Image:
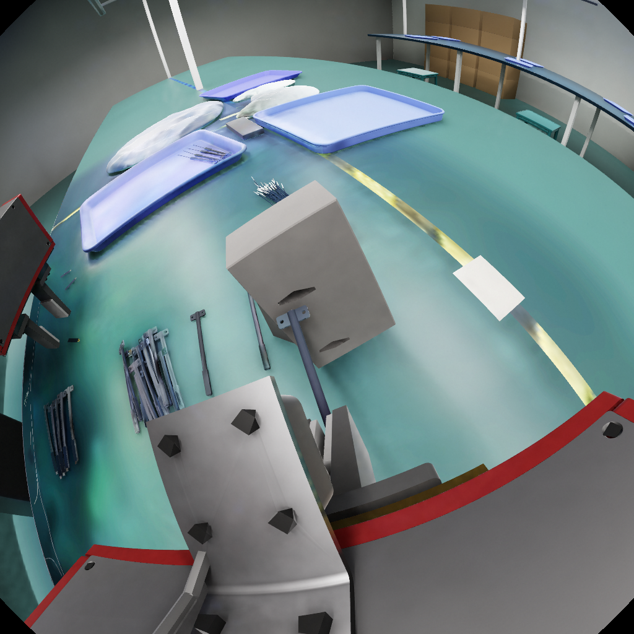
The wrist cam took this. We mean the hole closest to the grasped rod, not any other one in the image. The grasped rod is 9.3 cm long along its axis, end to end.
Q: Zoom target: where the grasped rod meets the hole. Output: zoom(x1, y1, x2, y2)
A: zoom(200, 270, 390, 460)
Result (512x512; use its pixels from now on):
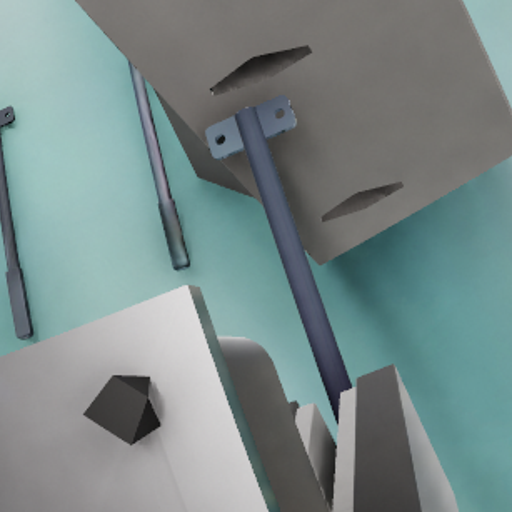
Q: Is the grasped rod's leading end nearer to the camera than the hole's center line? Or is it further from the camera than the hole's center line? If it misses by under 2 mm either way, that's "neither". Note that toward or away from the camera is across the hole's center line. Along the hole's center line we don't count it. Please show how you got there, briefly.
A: Leading end at (244, 111), hole at (259, 69)
Gap along the axis ≈ 2.4 mm
Pushed straight in, it lands at (242, 104)
Its miss has a component of 27.9 px further from the camera
Scale that way ≈ 3.91 px/mm
Offset = 27.9 / 3.91 = 7.1 mm
Final answer: Further
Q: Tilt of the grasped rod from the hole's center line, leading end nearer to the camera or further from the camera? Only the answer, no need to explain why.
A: Nearer
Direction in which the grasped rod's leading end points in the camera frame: [-0.32, -0.84, 0.45]
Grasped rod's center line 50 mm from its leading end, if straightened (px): (309, 308)
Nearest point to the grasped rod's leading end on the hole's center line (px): (262, 75)
